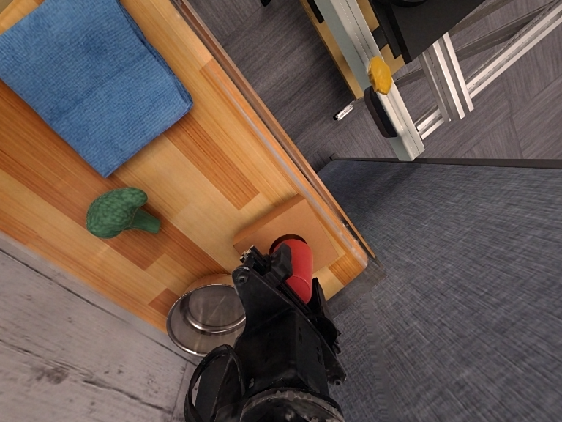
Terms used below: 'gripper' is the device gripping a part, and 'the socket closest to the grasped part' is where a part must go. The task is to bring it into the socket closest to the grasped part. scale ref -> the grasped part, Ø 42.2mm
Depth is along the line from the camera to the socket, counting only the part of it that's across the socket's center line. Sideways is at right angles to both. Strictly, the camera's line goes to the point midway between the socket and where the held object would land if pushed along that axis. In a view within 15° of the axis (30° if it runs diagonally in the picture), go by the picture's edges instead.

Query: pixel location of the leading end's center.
(292, 257)
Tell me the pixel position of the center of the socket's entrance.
(289, 252)
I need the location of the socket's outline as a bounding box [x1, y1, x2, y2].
[268, 234, 308, 270]
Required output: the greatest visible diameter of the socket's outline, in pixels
40
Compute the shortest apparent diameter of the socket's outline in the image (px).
35
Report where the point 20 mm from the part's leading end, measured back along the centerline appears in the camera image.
(292, 268)
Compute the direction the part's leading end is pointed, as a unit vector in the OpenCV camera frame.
[0.09, -0.28, 0.96]
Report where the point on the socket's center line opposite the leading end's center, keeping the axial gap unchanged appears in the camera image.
(290, 255)
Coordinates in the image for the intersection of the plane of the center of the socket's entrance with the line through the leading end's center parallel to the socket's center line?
(291, 254)
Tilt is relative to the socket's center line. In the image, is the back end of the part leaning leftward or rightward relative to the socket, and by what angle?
Leftward, 14°
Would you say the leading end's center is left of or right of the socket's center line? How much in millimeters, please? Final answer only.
1.4 mm right
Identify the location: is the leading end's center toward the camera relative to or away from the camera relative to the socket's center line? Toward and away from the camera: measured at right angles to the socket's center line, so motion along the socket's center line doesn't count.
Away
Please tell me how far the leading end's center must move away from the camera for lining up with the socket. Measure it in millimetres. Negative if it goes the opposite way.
-3.5
